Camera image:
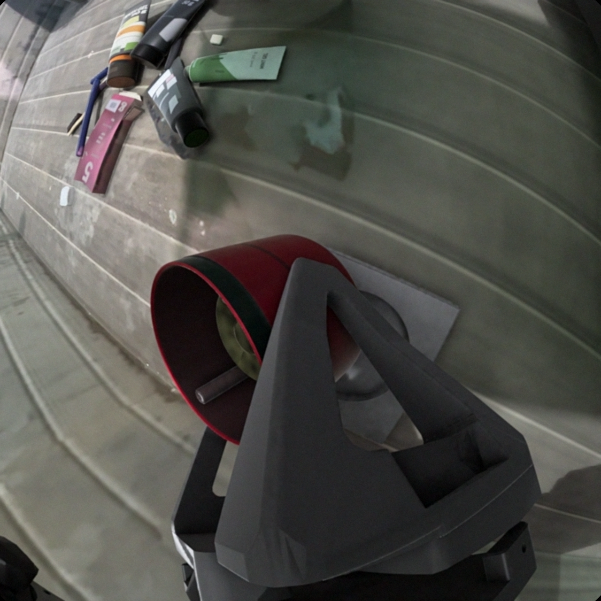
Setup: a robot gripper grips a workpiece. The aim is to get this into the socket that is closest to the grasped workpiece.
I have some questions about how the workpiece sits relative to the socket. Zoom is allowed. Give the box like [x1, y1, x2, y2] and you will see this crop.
[120, 110, 440, 430]
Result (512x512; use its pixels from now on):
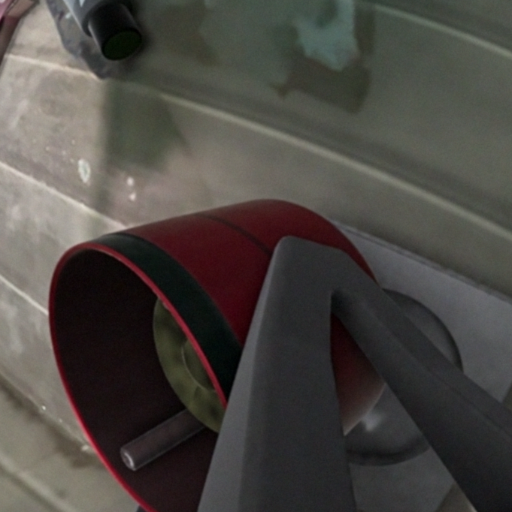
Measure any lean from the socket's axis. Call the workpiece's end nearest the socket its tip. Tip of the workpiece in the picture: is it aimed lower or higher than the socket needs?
higher
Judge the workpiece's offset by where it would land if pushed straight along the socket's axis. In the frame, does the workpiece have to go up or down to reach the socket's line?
It has to go down in the frame.
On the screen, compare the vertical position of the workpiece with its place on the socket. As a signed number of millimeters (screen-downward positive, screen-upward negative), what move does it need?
+28.6 mm
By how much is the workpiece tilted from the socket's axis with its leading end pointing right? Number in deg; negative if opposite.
19
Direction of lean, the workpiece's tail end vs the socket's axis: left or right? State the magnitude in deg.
left, 19 degrees
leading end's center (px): [282, 321]
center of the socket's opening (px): [368, 382]
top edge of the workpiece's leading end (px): [267, 198]
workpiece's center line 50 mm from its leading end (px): [126, 403]
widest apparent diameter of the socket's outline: 187 px
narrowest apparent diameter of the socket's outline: 177 px
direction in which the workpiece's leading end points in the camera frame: [0.61, -0.30, 0.74]
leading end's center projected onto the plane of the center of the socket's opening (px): [322, 299]
